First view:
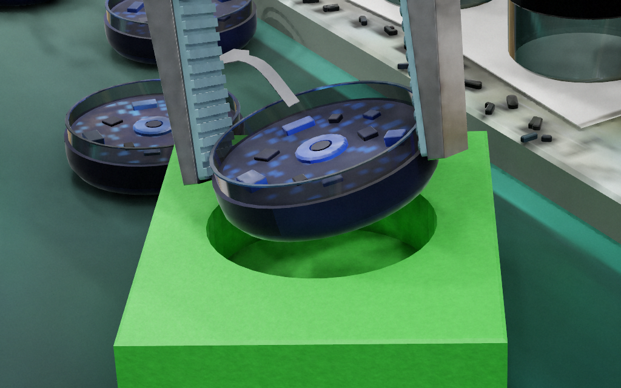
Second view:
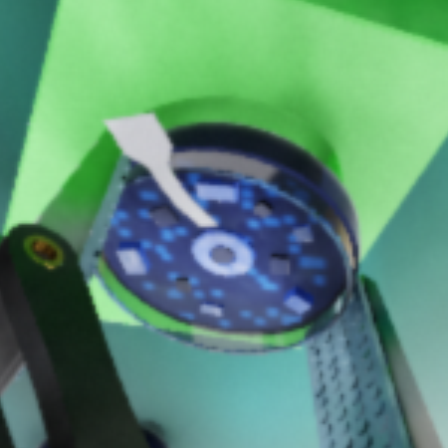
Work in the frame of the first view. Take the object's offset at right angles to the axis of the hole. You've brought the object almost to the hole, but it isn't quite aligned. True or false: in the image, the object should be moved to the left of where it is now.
True

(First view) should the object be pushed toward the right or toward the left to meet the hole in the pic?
toward the left

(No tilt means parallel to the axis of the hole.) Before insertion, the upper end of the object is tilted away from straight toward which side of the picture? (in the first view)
Left

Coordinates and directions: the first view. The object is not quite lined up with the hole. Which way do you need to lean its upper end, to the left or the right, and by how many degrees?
To the right, 13°

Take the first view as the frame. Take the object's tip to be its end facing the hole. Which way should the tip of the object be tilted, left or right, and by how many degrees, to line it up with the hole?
Left, 13 degrees

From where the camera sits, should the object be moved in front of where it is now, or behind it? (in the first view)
in front

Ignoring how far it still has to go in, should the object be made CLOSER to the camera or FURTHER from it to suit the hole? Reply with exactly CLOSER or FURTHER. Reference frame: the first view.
CLOSER
